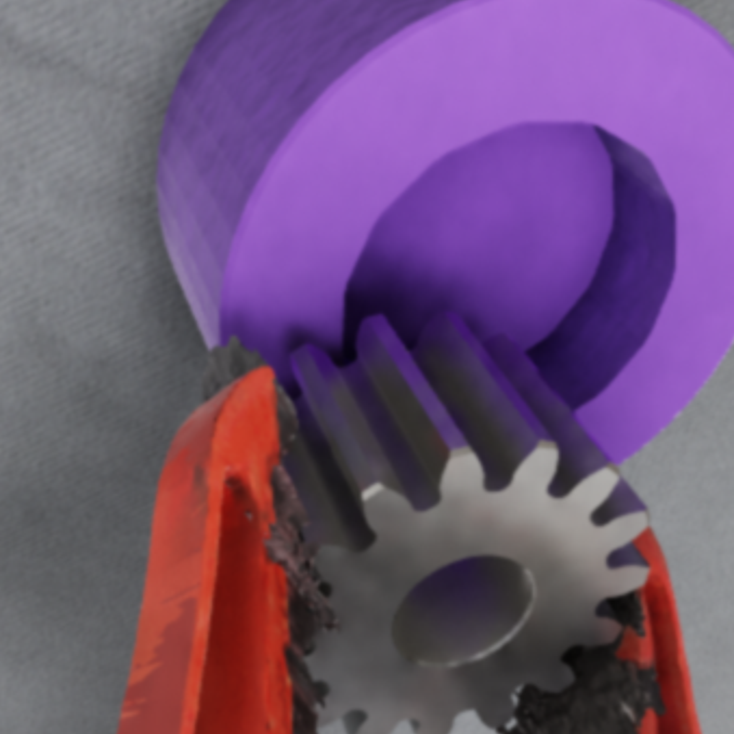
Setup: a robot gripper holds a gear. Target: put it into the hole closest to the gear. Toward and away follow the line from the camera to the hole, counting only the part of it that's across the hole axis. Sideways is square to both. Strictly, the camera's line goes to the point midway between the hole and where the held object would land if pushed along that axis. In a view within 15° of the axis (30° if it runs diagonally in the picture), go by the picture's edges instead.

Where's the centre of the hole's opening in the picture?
(513, 298)
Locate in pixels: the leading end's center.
(383, 465)
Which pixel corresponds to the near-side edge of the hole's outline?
(430, 164)
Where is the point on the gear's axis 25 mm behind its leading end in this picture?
(462, 609)
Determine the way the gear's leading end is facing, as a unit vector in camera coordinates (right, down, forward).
[-0.27, -0.59, 0.76]
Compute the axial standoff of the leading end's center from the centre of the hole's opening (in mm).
6.4 mm
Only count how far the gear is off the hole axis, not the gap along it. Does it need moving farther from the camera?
No.
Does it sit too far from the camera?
Yes.
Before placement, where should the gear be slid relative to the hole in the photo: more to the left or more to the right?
It should be slid more to the right.
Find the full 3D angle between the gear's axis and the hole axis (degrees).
1 deg
